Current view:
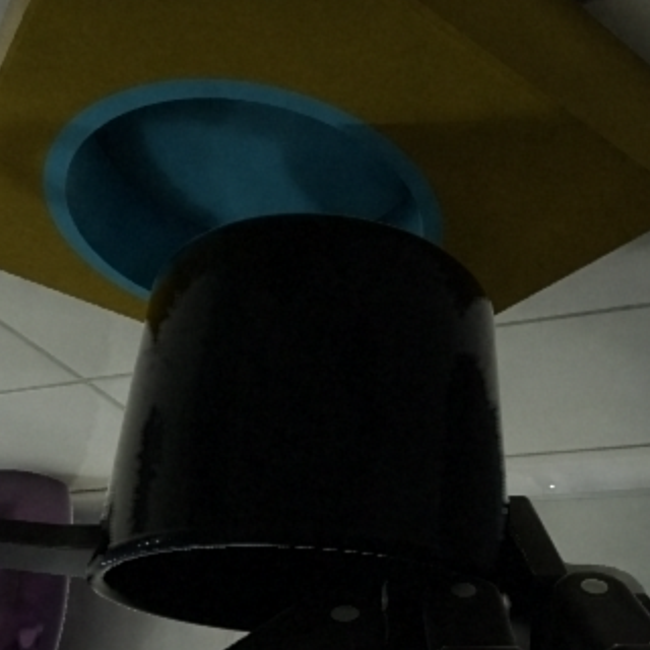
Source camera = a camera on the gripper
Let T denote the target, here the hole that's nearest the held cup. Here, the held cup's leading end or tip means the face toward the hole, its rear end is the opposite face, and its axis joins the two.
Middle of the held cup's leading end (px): (324, 313)
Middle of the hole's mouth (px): (248, 232)
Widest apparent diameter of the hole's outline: 362 px
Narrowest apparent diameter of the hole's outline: 216 px
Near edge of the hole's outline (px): (251, 100)
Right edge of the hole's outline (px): (420, 254)
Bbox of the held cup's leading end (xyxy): [158, 205, 489, 387]
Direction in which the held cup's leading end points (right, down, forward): [0.04, -0.93, 0.36]
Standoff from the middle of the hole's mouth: 18.1 mm
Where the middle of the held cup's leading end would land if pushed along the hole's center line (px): (330, 240)
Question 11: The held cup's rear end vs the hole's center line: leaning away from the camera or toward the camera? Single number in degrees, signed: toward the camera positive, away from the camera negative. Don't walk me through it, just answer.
0.8
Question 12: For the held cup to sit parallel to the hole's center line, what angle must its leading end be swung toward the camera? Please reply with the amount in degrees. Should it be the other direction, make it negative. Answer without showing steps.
0.8
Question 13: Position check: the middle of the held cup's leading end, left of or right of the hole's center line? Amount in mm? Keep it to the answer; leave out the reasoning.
Right, 17.7 mm
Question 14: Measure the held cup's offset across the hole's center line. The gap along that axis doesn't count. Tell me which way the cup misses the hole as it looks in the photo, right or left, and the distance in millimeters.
Right, 17.7 millimeters
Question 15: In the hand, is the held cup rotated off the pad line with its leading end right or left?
Right
